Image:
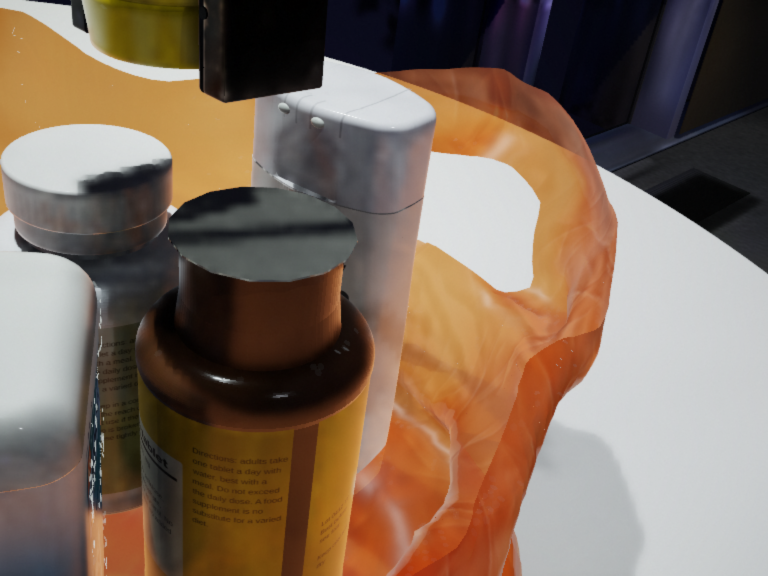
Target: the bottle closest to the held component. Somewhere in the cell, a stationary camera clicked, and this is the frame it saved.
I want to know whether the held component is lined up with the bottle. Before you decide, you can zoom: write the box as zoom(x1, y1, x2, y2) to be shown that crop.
zoom(0, 0, 470, 470)
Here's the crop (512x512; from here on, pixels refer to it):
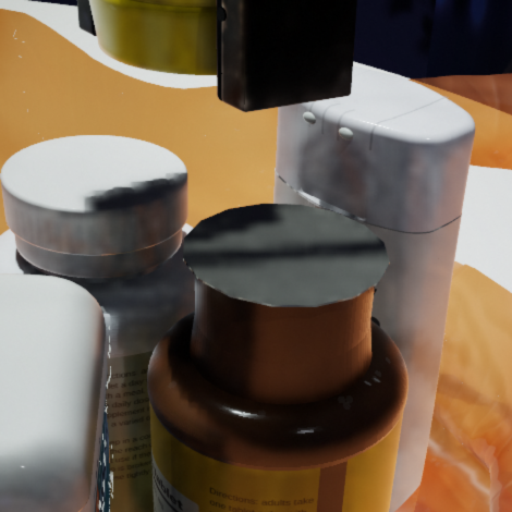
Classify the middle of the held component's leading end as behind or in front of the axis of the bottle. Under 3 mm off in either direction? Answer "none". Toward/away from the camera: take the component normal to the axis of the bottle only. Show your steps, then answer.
Leading end at x=219, y=35, bottle at x=287, y=249
Gap along the axis ≈ 33.3 mm
Pushed straight on, it lands at x=217, y=209
Its miss has a component of 37.4 px away from the viewer
Scale that way ≈ 2.58 px/mm
Offset = 37.4 / 2.58 = 14.5 mm
Answer: Behind
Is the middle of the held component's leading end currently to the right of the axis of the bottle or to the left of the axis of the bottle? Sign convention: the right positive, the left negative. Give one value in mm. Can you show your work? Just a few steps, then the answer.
Leading end at x=219, y=35, bottle at x=287, y=249
Gap along the axis ≈ 33.3 mm
Pushed straight on, it lands at x=217, y=209
Its miss has a component of 70.7 px to the left
Scale that way ≈ 5.5 px/mm
Offset = 70.7 / 5.5 = 12.9 mm
Answer: -12.9
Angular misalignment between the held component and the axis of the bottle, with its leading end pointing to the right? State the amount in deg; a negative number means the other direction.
5
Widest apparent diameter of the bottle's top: 206 px
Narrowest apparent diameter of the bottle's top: 101 px
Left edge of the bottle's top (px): x=181, y=245
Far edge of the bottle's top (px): x=285, y=203
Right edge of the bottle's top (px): x=389, y=254
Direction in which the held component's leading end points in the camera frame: [-0.03, 0.83, 0.55]
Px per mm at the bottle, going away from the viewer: 2.8
